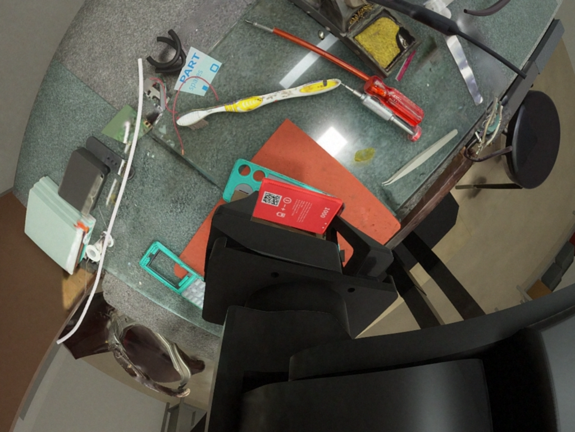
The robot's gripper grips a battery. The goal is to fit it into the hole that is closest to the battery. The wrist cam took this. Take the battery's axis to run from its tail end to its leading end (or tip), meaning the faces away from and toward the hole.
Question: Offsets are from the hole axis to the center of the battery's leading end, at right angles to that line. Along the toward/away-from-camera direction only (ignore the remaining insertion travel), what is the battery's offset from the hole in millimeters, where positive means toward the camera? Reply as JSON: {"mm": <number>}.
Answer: {"mm": 7}
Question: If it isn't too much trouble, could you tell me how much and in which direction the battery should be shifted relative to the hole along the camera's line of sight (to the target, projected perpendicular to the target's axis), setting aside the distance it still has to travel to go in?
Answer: 7 mm away from the camera
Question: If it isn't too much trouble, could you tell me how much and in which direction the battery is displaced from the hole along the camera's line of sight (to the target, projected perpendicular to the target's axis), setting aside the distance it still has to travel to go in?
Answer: 7 mm toward the camera
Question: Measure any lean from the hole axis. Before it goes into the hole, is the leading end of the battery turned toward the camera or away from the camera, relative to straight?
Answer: away
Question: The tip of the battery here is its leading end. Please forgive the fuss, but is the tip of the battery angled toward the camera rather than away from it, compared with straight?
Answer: No
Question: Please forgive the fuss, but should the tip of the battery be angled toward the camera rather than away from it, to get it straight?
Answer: Yes
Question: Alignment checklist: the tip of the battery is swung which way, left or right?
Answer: right
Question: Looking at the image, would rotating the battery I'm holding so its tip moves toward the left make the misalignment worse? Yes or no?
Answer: No
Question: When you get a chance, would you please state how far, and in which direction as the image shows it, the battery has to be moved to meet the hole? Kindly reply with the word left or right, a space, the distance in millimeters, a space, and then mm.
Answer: left 8 mm
